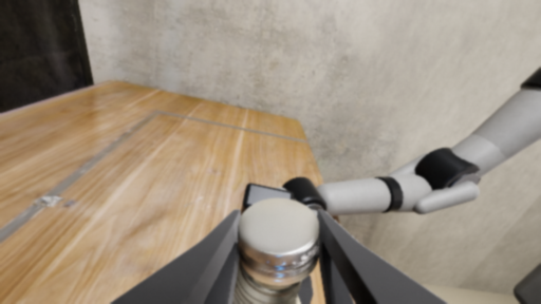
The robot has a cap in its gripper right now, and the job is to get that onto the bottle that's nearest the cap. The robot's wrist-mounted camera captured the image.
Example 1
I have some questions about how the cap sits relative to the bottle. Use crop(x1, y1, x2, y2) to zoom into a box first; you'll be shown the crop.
crop(220, 184, 340, 304)
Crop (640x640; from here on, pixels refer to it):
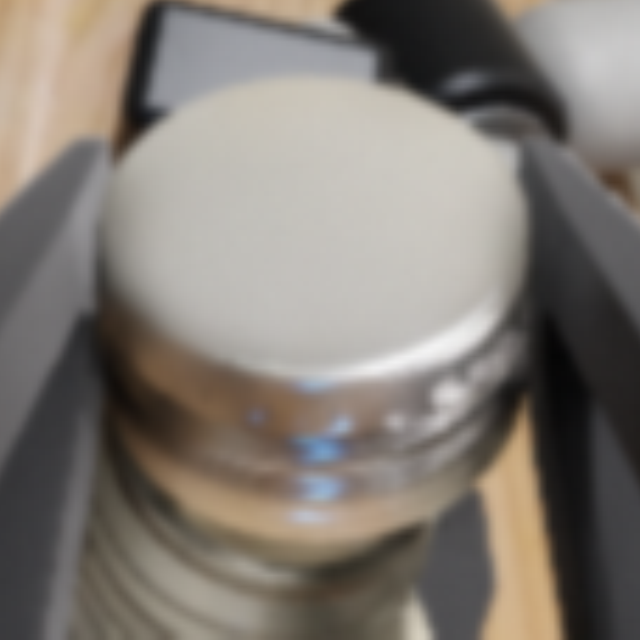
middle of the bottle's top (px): (280, 411)
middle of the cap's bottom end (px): (312, 344)
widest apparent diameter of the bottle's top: 357 px
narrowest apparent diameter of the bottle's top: 289 px
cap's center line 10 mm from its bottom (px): (313, 262)
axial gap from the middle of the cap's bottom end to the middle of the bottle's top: 10 mm
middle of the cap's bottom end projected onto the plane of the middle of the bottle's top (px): (286, 417)
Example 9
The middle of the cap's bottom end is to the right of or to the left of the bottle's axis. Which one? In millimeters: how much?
1 mm right
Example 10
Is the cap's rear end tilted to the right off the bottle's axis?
no
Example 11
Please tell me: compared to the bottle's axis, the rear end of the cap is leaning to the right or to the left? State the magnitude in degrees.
14° left
